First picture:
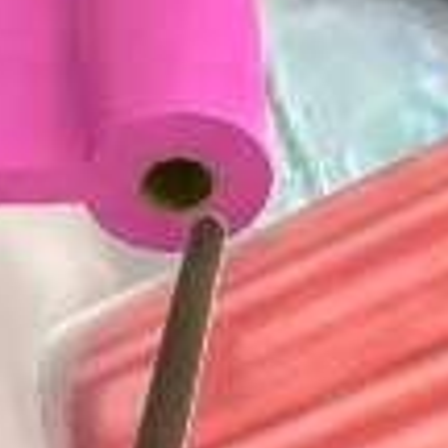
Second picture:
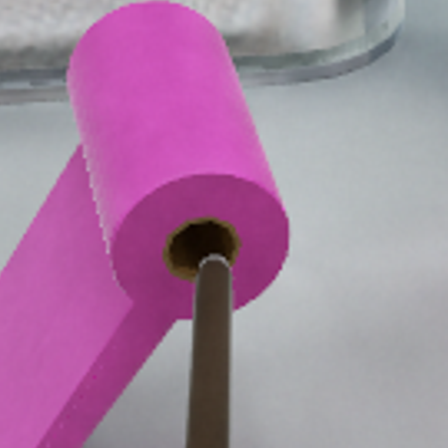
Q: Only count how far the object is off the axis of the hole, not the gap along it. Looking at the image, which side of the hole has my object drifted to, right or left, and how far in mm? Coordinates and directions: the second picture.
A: Right, 0.9 mm
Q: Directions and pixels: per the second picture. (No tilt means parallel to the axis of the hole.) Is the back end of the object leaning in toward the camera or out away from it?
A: away
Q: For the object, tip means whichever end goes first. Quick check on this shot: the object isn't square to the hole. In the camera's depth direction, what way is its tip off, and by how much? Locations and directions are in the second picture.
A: Toward the camera, 2°
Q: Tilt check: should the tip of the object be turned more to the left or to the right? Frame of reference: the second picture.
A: left
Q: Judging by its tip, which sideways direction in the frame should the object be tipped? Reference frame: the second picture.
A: Left
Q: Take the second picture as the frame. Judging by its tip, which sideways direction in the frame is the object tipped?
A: Right
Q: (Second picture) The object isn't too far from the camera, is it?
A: No, it isn't.
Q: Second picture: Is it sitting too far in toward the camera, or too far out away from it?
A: Too far in toward the camera
